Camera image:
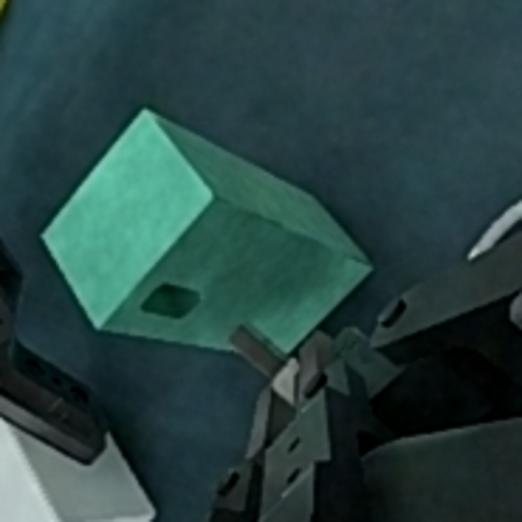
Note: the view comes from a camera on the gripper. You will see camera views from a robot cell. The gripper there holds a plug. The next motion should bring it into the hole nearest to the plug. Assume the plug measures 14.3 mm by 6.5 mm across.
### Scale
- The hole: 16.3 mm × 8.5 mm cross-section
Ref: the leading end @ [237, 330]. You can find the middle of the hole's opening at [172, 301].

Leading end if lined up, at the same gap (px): [207, 353]
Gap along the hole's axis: 14.8 mm
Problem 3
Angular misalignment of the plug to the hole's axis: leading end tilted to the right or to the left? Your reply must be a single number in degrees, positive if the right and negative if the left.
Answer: -13.8
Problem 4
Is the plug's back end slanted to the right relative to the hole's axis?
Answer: Yes
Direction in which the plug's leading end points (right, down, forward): [-0.76, -0.65, 0.06]
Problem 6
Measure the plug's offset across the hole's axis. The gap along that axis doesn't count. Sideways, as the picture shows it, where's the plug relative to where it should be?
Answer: Too far right
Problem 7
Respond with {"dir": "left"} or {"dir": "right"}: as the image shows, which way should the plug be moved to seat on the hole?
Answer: {"dir": "left"}
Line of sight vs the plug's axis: 86.2°
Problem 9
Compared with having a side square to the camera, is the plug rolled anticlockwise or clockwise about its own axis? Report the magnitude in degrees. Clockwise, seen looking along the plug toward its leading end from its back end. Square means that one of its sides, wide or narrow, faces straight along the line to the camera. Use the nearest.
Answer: Anticlockwise, 8.3°
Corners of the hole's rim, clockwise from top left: [161, 281], [207, 293], [183, 319], [135, 310]
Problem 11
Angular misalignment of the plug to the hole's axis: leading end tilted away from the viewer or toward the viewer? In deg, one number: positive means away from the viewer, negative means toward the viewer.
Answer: -21.9
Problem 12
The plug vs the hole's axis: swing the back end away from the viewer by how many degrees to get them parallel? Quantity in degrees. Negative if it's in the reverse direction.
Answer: -21.9
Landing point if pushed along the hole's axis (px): [200, 280]
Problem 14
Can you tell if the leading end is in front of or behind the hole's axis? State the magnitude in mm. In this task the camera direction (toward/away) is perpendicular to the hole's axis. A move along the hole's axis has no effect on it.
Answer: In front, 0.6 mm
